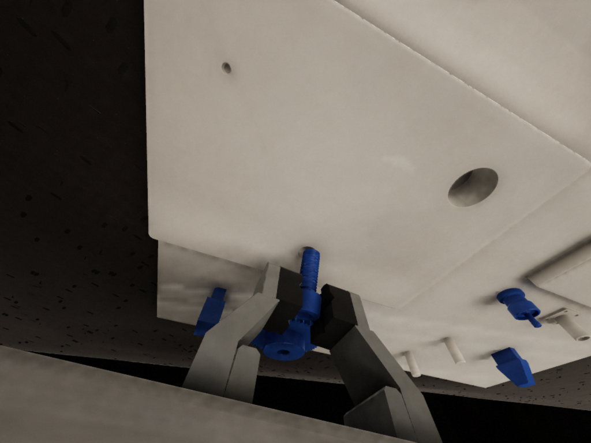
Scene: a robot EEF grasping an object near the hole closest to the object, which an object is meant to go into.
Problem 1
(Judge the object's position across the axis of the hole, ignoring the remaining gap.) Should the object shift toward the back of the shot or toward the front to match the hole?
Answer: Toward the back
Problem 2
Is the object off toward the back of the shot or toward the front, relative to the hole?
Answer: Toward the front
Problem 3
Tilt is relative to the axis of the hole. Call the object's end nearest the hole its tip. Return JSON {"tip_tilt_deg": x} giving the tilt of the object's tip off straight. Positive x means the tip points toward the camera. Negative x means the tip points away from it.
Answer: {"tip_tilt_deg": 11}
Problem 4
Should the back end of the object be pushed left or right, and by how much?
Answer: Right, 9°
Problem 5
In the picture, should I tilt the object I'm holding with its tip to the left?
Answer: Yes
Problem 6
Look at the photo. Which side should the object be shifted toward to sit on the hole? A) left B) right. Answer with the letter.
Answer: A
